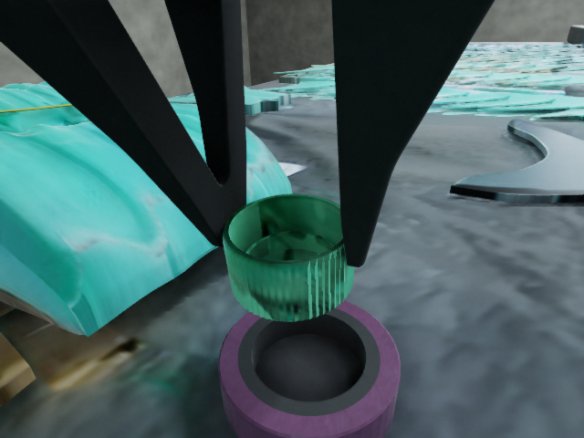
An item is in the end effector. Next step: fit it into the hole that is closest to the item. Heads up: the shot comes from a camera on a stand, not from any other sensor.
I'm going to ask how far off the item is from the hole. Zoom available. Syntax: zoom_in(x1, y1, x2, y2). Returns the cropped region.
zoom_in(130, 158, 410, 438)
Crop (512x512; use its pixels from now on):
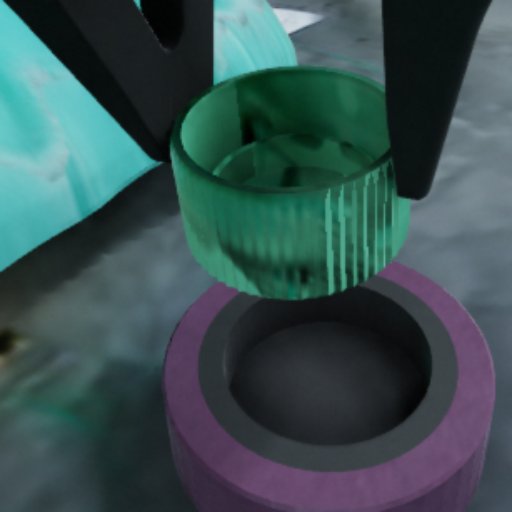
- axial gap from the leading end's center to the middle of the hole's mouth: 0.028 m
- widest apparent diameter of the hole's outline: 209 px
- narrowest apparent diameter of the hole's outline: 164 px

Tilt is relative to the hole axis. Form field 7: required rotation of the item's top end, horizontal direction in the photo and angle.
Right, 2°

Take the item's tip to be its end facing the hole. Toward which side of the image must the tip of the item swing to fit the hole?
Left
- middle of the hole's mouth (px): (326, 352)

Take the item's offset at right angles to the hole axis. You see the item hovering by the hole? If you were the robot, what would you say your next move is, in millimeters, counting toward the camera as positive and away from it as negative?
-2 mm

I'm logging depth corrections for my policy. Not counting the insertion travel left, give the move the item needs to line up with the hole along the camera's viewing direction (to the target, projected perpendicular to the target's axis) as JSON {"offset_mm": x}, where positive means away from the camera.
{"offset_mm": 2}

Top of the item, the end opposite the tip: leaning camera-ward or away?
Camera-ward

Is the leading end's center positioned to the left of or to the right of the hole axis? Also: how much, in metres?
0.004 m left

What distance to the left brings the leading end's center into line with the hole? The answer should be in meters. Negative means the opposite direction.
-0.004
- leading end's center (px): (297, 220)
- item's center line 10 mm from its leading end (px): (293, 164)
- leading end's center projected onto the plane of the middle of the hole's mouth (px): (300, 360)
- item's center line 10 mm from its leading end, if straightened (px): (296, 161)
